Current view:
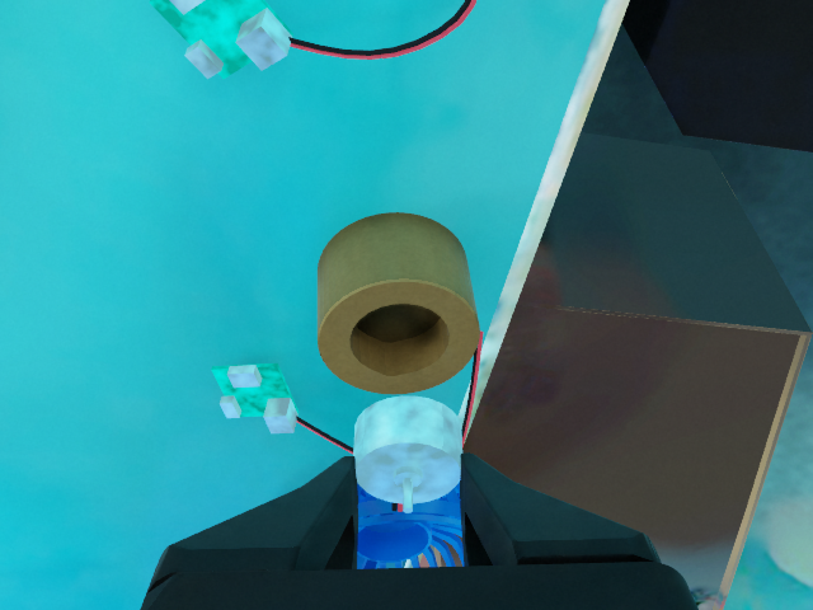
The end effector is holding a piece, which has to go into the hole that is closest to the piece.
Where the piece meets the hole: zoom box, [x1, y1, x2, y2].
[230, 250, 530, 550]
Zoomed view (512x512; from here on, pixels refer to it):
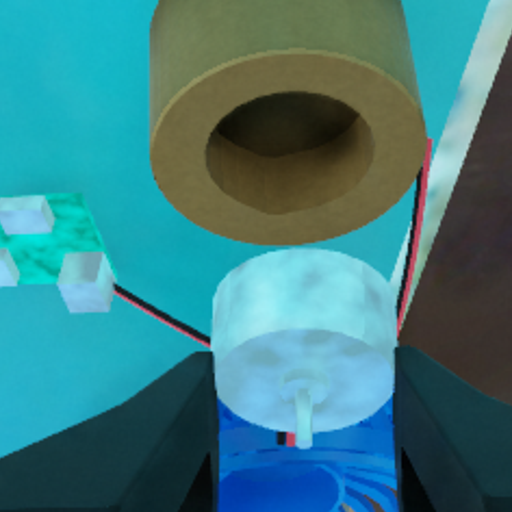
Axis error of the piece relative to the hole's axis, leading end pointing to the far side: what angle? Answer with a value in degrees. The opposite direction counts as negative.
-1
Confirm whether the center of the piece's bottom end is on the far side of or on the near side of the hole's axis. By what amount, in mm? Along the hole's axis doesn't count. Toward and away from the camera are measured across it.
0.3 mm to the far side
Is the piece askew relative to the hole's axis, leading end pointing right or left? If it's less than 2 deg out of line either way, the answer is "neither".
Right
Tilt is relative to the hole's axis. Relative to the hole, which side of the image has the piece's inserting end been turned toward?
Right
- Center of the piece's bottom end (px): [304, 306]
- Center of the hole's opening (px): [289, 155]
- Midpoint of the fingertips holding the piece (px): [305, 394]
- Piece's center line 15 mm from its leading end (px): [304, 402]
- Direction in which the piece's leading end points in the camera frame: [0.00, -0.70, 0.72]
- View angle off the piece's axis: 52 deg
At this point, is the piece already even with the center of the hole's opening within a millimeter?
No
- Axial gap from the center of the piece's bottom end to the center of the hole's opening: 27.6 mm
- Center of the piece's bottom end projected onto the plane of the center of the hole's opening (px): [290, 157]
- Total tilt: 4 deg
